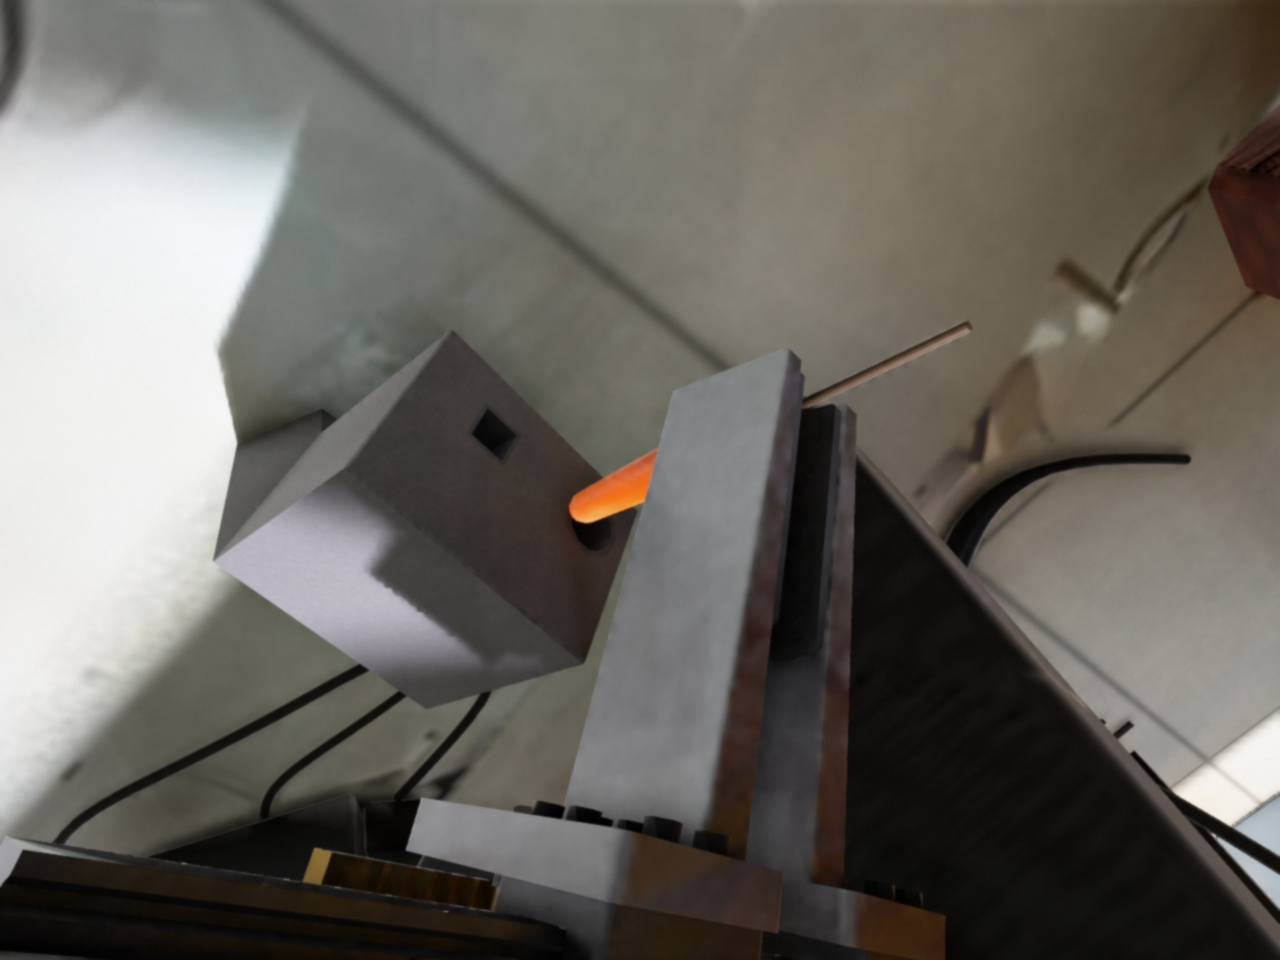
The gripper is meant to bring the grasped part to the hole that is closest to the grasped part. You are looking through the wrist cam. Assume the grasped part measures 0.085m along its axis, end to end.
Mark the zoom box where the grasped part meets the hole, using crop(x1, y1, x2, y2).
crop(490, 410, 680, 600)
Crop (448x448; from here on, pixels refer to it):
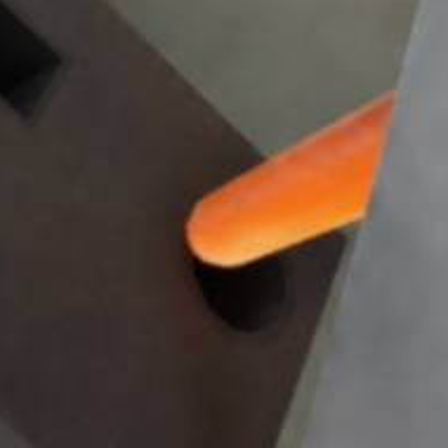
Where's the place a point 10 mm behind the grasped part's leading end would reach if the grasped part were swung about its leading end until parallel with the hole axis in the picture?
[284, 201]
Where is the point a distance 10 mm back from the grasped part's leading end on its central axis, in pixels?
[285, 200]
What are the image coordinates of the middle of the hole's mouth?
[239, 271]
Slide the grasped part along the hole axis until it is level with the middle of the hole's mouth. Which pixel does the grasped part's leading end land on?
[193, 243]
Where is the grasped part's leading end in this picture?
[207, 237]
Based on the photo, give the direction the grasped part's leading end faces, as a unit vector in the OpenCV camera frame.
[-0.73, 0.35, 0.59]
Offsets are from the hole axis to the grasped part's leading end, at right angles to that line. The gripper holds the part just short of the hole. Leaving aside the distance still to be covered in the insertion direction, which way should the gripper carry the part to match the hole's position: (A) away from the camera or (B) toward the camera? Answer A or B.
A
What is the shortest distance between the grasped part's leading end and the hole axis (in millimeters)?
6
